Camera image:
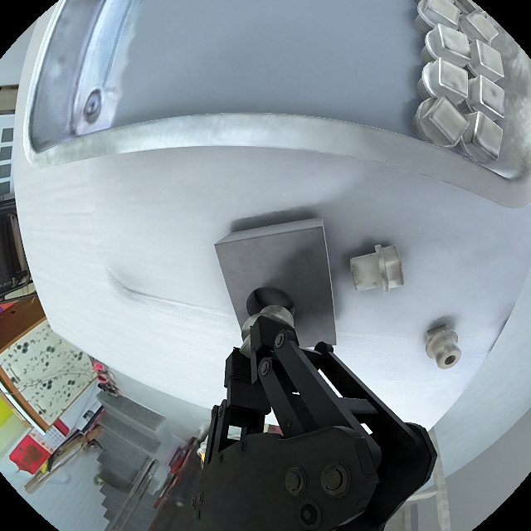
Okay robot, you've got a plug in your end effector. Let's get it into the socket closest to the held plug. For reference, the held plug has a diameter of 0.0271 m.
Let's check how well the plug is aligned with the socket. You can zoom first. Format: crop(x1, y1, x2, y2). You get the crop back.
crop(230, 270, 350, 390)
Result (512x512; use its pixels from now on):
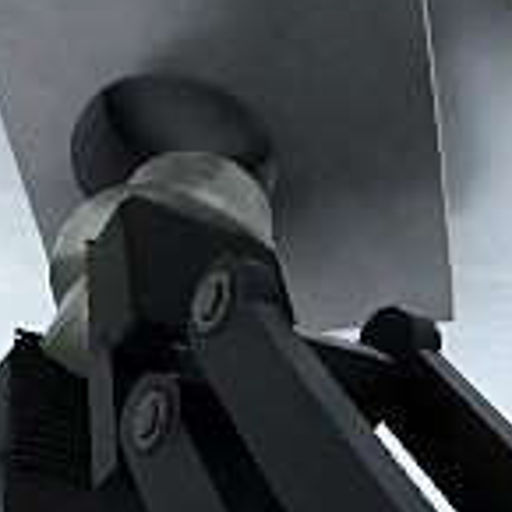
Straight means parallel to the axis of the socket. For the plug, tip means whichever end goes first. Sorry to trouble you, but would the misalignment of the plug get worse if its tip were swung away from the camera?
Yes
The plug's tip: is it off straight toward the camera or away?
Away, by 4°.
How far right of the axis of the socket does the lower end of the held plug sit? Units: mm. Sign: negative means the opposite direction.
+5.5
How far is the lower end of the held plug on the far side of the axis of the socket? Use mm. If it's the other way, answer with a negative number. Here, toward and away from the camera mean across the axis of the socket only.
+0.7
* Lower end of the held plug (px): [197, 214]
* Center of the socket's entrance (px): [170, 165]
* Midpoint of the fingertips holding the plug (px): [116, 283]
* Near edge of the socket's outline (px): [199, 78]
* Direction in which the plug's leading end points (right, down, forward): [0.24, -0.30, 0.92]
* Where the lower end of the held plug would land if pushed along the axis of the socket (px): [207, 183]
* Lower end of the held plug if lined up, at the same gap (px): [158, 196]
